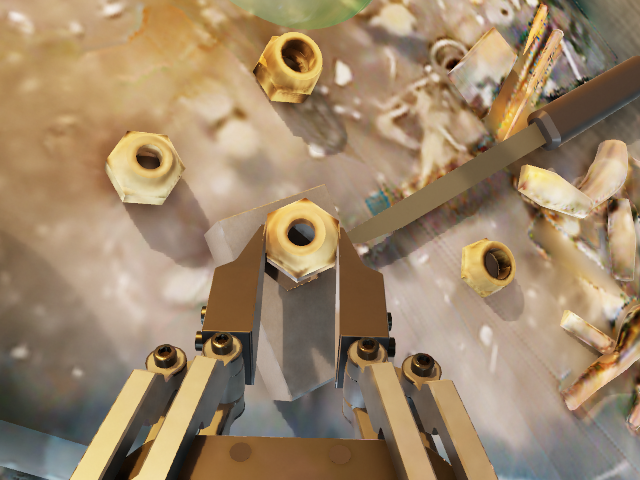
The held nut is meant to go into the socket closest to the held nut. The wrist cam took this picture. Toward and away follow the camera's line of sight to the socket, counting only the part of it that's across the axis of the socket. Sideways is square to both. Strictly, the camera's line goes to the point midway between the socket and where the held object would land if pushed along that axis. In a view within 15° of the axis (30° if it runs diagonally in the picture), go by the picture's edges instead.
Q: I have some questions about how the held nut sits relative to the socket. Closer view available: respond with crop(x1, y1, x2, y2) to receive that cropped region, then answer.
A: crop(190, 180, 320, 310)
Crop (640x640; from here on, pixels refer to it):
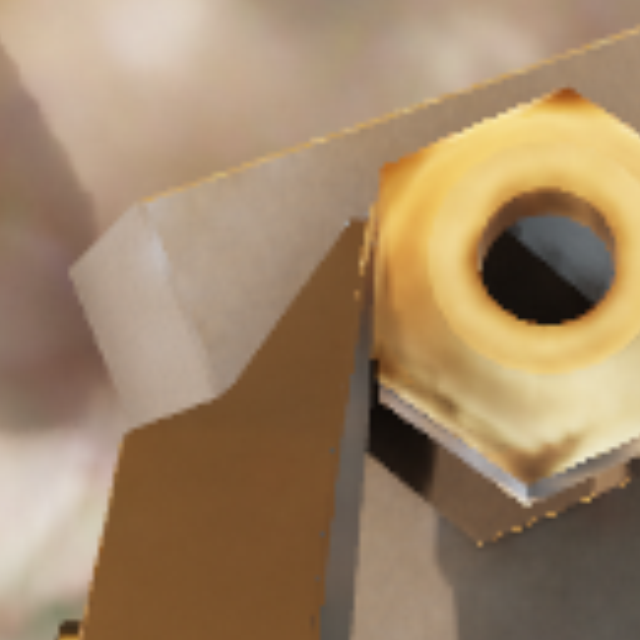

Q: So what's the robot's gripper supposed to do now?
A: Swing the held nut's back end 10° down in the image and 18° away from the camera, pivoting on its leading end. Then push it straight in.
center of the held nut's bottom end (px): (547, 313)
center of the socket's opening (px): (497, 349)
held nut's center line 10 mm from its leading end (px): (547, 283)
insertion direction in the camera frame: [-0.39, 0.21, 0.90]
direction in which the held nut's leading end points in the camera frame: [-0.03, 0.21, 0.98]
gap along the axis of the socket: 11 mm
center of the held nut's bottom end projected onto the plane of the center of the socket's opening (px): (493, 344)
